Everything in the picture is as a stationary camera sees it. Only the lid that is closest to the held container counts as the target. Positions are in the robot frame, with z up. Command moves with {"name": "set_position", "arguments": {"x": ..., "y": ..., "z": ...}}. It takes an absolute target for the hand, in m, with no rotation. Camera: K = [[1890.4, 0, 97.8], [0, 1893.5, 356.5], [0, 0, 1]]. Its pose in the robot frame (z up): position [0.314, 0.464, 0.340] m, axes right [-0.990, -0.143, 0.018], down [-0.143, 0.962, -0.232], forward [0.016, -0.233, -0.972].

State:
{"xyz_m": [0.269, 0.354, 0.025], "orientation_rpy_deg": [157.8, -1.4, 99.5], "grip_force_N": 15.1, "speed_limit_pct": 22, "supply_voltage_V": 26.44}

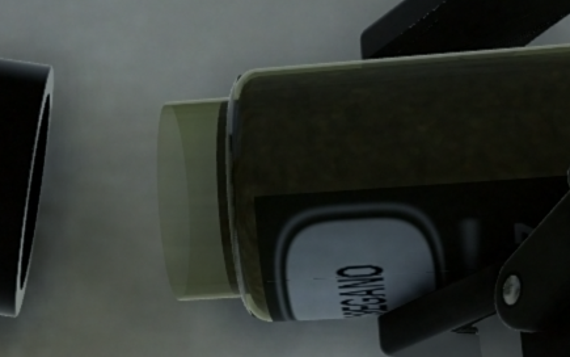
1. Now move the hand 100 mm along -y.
{"name": "set_position", "arguments": {"x": 0.269, "y": 0.254, "z": 0.025}}
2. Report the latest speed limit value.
22%
